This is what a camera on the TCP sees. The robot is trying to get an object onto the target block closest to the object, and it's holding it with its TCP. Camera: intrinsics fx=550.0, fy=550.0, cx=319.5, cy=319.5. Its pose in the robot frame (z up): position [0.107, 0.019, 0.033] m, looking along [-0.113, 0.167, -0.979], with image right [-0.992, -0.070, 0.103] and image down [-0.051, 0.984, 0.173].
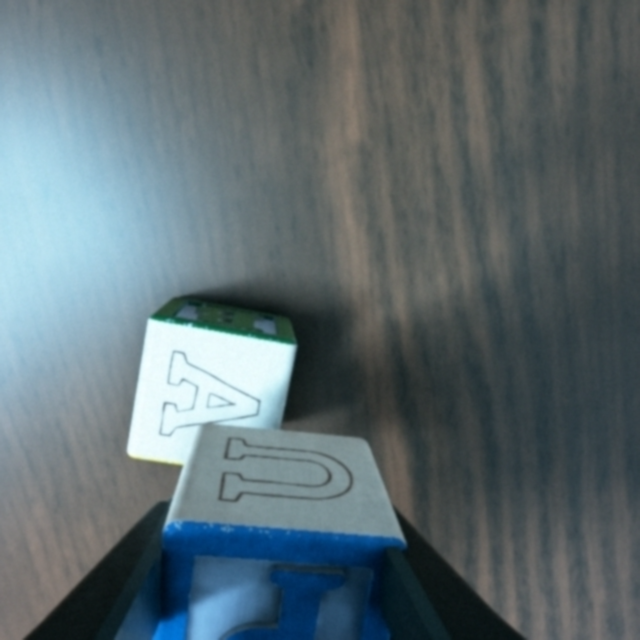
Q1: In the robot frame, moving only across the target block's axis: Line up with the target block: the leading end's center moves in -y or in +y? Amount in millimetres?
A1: -y, 14 mm

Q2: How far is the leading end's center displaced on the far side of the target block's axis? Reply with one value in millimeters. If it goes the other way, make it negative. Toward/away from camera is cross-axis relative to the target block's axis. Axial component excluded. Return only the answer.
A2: 13

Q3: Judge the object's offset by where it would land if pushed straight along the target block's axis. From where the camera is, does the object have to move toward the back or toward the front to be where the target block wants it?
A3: front

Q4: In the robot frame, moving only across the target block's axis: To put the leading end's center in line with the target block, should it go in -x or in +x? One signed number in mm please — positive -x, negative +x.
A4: -13

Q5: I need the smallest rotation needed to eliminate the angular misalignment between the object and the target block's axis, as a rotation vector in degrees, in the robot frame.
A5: [3, -1, 0]

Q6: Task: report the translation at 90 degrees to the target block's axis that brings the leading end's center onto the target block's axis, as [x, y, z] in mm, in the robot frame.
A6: [13.2, -13.5, 0.0]

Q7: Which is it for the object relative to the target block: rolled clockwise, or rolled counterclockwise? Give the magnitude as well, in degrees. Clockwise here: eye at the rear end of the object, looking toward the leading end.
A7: counterclockwise, 4°

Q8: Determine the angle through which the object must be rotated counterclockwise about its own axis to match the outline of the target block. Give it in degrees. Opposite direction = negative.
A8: -4

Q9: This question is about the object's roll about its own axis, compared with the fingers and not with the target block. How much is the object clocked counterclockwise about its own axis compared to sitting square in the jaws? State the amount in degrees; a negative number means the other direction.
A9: -6

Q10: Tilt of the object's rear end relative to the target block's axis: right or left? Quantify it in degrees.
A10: left, 1°

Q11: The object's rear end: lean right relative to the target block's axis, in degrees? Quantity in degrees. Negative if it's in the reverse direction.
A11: -1

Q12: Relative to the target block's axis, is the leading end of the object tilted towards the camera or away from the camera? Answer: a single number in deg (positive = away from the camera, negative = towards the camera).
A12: -3

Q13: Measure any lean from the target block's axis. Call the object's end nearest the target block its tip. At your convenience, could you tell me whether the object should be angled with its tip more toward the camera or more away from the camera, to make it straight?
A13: Away
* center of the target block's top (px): [211, 400]
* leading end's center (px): [273, 506]
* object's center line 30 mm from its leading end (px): [274, 636]
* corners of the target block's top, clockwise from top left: [148, 314], [297, 341], [269, 479], [125, 459]
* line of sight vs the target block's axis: 19°
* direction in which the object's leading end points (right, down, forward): [-0.08, -0.23, 0.97]
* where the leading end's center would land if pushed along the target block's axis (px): [272, 463]
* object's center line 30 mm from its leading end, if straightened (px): [278, 624]
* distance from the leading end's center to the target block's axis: 19 mm
